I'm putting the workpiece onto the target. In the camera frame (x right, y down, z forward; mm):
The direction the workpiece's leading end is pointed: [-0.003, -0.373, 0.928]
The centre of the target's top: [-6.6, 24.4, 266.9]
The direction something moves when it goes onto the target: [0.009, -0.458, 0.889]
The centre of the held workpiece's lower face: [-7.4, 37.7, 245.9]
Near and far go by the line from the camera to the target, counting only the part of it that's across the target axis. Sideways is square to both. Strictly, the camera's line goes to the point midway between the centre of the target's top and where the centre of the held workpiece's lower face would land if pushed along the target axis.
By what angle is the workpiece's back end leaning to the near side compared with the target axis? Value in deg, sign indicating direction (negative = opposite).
5

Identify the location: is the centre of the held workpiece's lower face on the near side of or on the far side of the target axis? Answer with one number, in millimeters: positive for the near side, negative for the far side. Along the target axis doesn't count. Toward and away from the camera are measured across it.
-2.2

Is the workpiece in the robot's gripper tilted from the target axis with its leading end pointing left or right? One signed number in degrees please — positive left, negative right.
0
